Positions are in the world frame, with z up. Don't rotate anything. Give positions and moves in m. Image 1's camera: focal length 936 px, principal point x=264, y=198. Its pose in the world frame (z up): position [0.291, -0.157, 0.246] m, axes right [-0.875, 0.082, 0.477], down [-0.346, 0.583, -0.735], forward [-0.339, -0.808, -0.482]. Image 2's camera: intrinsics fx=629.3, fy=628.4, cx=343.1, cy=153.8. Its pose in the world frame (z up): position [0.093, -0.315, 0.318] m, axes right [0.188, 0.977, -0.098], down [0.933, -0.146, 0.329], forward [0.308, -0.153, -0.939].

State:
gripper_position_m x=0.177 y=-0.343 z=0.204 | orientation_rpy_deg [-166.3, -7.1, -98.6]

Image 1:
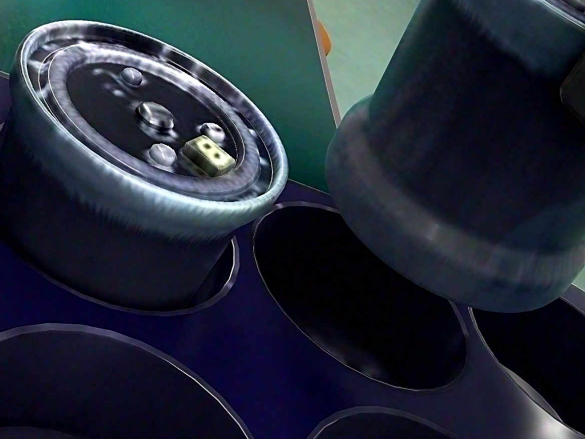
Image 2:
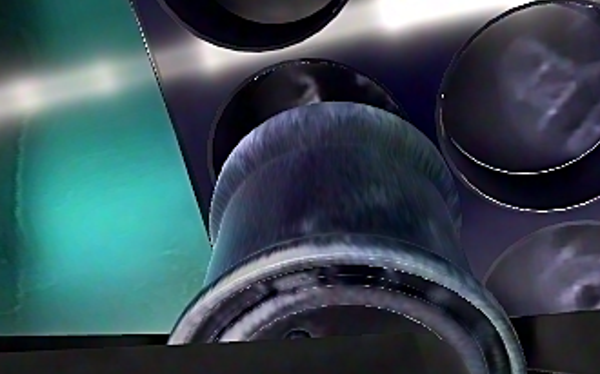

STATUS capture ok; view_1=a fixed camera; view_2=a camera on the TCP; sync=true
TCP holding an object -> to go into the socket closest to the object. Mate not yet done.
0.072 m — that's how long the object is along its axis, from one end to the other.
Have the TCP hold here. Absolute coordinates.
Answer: x=0.177 y=-0.343 z=0.204

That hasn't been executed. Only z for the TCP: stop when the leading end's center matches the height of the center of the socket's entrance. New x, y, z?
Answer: x=0.177 y=-0.343 z=0.162
